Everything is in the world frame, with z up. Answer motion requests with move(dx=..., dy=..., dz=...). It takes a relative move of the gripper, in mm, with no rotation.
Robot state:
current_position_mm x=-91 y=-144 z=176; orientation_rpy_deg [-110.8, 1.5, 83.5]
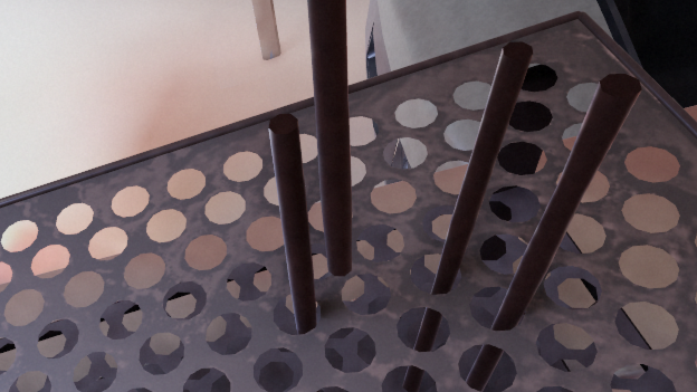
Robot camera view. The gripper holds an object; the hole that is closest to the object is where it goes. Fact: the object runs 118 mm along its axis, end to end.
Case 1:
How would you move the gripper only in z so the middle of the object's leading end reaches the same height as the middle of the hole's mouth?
move(dx=0, dy=0, dz=-19)
